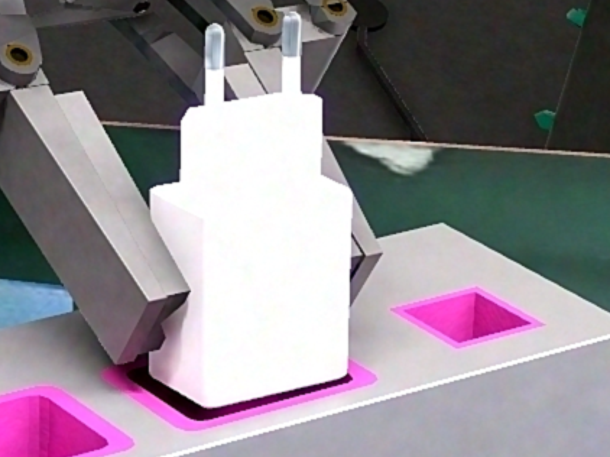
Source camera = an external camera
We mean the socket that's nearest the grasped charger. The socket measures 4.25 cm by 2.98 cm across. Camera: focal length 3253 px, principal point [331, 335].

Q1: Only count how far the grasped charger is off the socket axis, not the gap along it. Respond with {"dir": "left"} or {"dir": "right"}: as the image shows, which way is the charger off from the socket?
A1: {"dir": "right"}
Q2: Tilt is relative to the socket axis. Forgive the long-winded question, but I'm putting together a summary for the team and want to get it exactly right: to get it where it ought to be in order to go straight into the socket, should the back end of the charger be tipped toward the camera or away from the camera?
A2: Toward
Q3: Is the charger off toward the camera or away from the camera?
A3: toward the camera
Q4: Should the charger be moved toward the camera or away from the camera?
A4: away from the camera
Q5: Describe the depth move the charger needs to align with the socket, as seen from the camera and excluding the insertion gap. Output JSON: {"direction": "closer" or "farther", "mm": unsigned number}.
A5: {"direction": "farther", "mm": 2.1}
